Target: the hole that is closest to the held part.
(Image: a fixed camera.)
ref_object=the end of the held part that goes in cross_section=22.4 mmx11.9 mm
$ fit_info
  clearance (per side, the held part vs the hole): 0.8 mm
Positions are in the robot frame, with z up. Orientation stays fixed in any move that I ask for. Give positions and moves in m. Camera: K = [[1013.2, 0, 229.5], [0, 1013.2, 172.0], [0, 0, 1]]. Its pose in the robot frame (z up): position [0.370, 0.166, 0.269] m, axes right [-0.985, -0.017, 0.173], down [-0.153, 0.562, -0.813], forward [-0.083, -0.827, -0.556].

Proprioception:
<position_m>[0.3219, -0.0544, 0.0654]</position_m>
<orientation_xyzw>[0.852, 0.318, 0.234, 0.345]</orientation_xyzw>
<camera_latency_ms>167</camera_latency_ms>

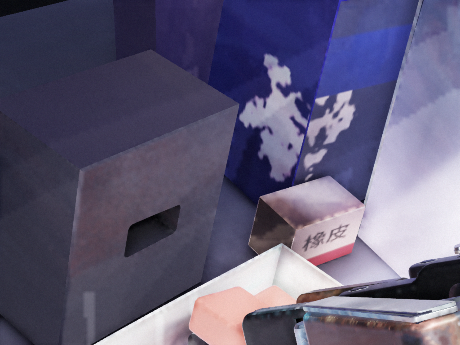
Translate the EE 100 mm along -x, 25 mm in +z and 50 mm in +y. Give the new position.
[0.2219, -0.0044, 0.0904]
